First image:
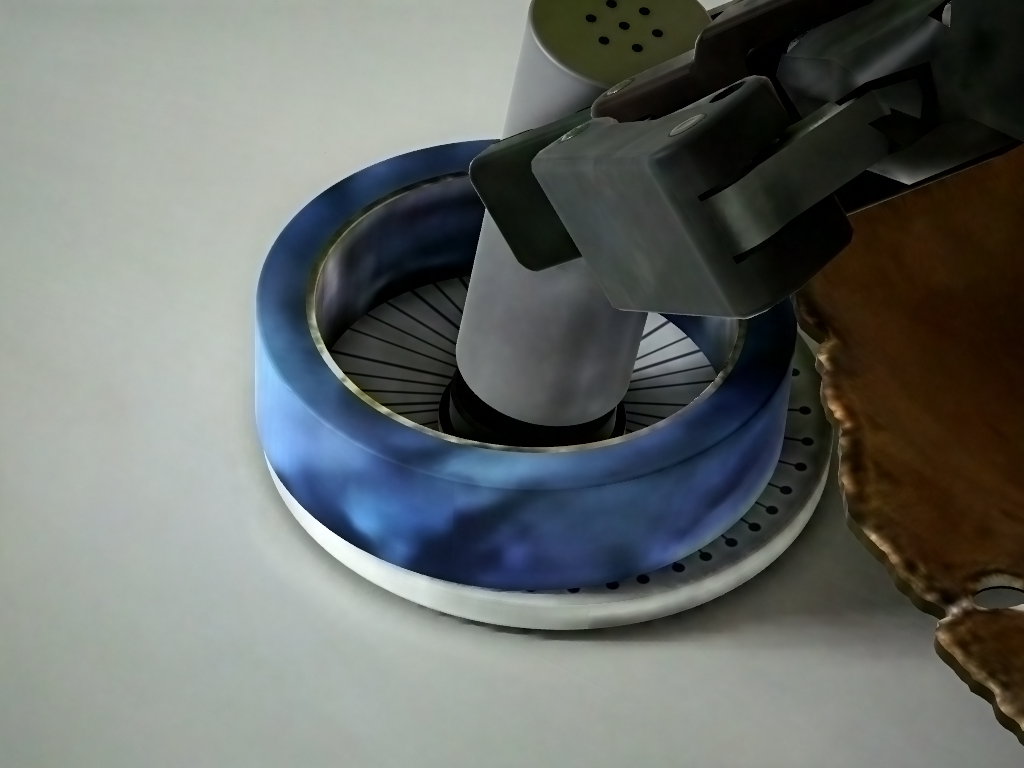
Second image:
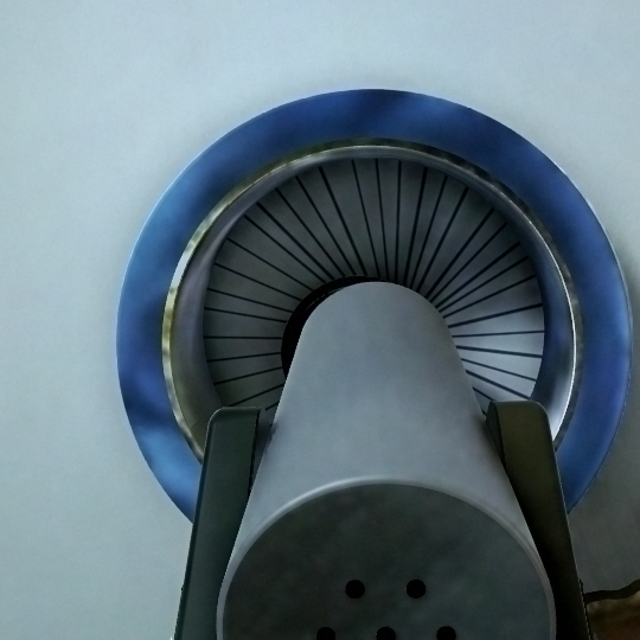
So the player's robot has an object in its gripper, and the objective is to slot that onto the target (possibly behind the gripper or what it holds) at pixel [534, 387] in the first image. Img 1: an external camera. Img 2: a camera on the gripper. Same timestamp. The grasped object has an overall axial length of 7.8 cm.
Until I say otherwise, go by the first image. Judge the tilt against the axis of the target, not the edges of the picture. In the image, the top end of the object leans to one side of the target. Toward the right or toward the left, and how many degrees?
Toward the right, 7°
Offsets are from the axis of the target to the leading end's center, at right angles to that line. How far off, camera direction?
3.5 mm too far from the camera.
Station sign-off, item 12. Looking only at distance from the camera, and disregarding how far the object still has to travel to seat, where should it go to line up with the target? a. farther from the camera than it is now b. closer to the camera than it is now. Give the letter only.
b
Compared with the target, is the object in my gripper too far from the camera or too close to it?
It's too far from the camera.
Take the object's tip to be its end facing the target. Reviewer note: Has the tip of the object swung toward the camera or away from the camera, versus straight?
The tip has swung 4° away from the camera.
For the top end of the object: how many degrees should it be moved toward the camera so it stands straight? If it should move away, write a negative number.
-4°
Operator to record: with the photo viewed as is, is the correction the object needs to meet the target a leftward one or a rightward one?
Leftward
